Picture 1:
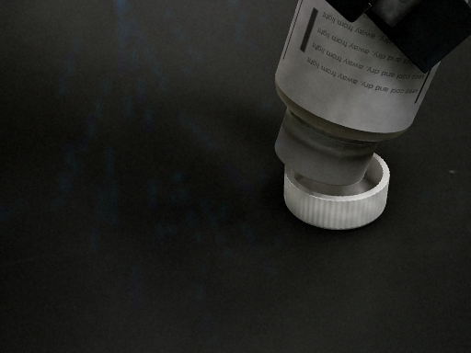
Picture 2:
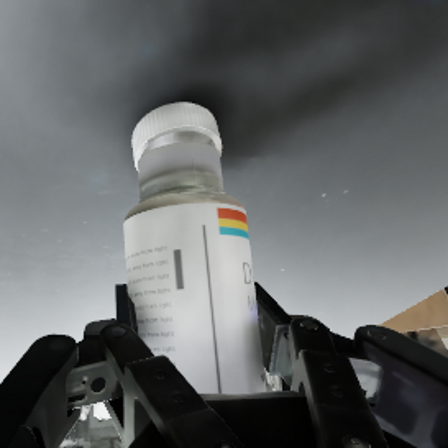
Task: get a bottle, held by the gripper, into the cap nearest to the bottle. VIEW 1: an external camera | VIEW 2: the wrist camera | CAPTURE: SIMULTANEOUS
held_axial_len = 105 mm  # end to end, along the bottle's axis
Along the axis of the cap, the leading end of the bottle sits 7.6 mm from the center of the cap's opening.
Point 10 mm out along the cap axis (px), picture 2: (181, 176)
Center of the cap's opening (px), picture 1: (336, 169)

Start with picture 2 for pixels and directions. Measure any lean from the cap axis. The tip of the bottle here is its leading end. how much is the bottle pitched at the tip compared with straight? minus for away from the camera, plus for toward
+15°

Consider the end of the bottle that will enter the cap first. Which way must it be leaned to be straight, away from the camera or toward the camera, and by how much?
Away from the camera, 15°

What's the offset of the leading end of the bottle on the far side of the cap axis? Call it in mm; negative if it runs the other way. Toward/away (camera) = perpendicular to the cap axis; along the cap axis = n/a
-8
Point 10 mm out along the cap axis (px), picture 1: (338, 147)
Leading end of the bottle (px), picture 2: (178, 160)
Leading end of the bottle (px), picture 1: (319, 158)

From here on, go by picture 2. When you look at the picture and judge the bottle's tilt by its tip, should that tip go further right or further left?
The tip should go further left.
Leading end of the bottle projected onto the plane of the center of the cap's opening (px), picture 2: (175, 146)
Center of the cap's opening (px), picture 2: (178, 158)
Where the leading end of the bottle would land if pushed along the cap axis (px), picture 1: (318, 174)
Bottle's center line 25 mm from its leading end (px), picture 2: (183, 217)

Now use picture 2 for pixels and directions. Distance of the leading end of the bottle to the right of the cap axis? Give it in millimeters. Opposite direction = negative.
0

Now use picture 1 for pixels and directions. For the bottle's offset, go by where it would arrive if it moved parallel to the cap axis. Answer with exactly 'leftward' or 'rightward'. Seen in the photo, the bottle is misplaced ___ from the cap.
leftward
